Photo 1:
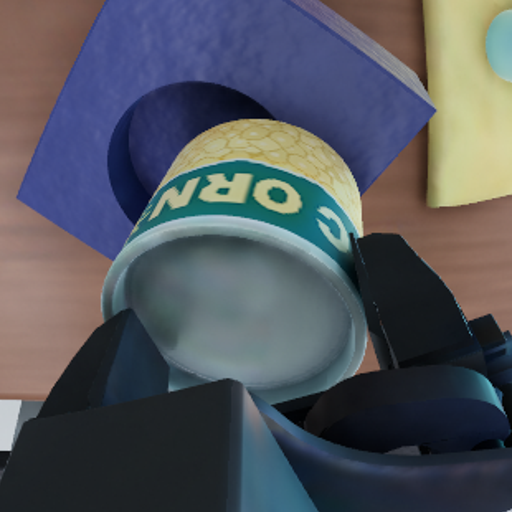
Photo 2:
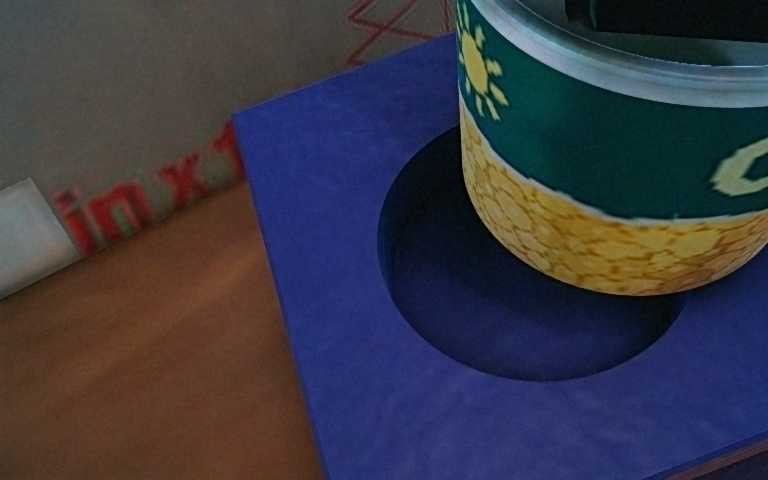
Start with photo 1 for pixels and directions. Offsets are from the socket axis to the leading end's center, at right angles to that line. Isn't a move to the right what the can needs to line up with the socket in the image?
No

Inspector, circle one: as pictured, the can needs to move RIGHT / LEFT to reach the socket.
Left

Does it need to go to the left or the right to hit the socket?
left

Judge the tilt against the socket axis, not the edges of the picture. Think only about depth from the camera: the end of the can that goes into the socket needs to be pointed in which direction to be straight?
Away from the camera

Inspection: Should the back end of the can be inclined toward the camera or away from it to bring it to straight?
The back end should be inclined 2° toward the camera.

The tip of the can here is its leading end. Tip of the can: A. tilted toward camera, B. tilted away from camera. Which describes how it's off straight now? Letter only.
A
